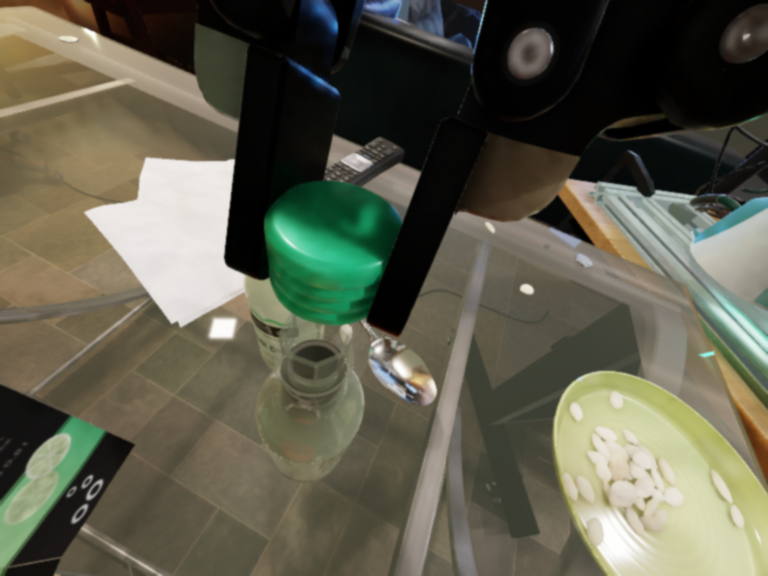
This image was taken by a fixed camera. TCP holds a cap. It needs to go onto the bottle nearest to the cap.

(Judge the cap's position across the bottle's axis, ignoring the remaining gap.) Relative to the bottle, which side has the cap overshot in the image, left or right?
Right

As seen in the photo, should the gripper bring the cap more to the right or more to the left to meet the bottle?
It should bring it more to the left.

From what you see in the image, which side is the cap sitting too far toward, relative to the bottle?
The right

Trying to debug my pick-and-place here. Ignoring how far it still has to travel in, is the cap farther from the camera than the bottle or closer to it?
Farther
